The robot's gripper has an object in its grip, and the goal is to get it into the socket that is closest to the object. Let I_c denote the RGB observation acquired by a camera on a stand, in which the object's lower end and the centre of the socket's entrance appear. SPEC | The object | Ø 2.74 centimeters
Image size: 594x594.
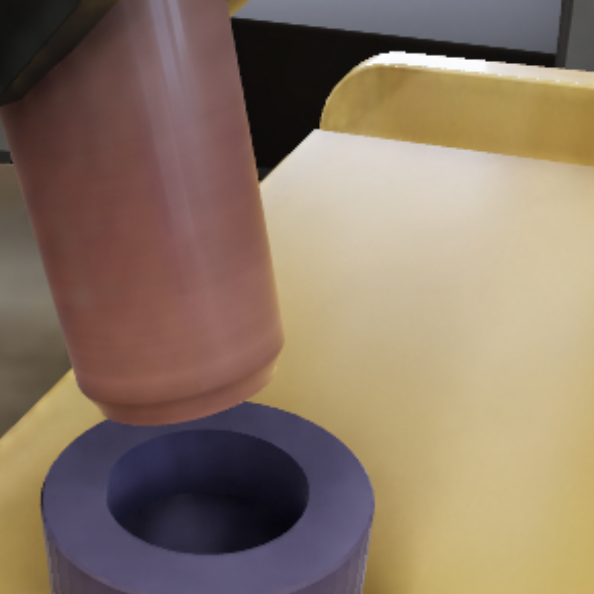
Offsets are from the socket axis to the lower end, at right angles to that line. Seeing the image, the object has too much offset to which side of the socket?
The left
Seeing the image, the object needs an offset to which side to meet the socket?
The right
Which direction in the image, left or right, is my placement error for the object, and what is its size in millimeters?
Left, 2.7 mm
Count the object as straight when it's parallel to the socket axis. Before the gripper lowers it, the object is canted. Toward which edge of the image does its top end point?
Left
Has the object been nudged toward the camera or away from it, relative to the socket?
Away from it
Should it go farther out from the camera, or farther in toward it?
Farther in toward the camera, 1.3 mm.
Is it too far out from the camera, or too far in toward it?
Too far out from the camera, 1.3 mm.
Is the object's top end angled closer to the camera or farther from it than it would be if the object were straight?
It's angled farther from the camera.
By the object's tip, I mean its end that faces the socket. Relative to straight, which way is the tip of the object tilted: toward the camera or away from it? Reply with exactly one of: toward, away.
toward
